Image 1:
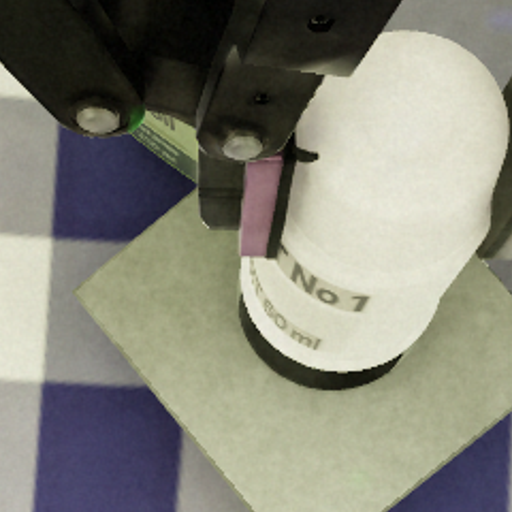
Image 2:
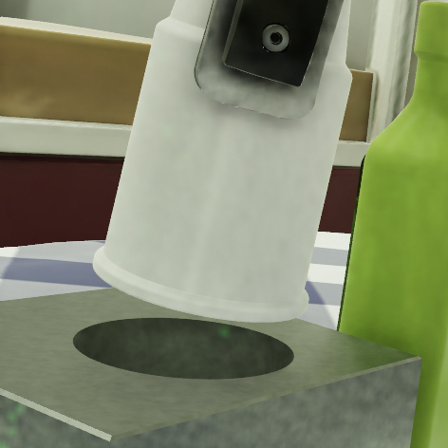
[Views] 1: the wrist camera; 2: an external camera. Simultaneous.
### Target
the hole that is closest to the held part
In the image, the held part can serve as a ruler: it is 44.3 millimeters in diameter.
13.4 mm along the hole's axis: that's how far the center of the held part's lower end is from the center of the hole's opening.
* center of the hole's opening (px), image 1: (332, 295)
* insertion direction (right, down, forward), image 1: [0.08, 0.04, 1.00]
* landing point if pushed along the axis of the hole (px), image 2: (196, 347)
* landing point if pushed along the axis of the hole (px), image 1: (334, 287)
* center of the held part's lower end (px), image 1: (339, 275)
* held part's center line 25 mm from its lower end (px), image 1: (358, 232)
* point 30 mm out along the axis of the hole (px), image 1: (344, 266)
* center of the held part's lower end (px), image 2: (202, 285)
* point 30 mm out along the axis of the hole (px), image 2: (200, 206)

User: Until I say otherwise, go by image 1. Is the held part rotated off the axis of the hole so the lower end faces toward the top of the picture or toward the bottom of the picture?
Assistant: down

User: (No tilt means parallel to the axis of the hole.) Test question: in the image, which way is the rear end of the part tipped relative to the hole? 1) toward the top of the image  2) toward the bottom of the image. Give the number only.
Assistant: 1
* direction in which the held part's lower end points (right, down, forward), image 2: [-0.27, 0.95, 0.19]

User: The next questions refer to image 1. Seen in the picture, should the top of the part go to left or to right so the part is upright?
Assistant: left

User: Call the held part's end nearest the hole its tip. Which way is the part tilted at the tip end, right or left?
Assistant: Left

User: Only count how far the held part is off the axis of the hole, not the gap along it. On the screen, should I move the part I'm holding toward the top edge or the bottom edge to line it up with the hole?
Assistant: bottom

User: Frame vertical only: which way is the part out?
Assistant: Toward the top
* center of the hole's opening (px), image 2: (186, 346)
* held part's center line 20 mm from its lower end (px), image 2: (223, 194)
